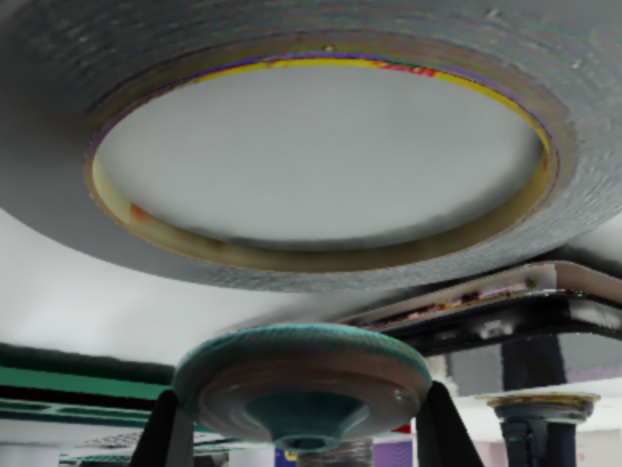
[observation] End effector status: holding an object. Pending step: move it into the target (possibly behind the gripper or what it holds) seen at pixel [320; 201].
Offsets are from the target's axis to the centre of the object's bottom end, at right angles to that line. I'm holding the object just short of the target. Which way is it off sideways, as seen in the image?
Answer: Left.
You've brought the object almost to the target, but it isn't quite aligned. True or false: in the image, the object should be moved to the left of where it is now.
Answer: False
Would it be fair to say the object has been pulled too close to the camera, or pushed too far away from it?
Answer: pushed
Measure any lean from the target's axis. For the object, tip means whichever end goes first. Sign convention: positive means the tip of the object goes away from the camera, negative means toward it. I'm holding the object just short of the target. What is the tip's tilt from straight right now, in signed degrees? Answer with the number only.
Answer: 11
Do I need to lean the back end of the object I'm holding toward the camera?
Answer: No.
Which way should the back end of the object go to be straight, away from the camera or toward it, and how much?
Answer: Away from the camera, 11 degrees.
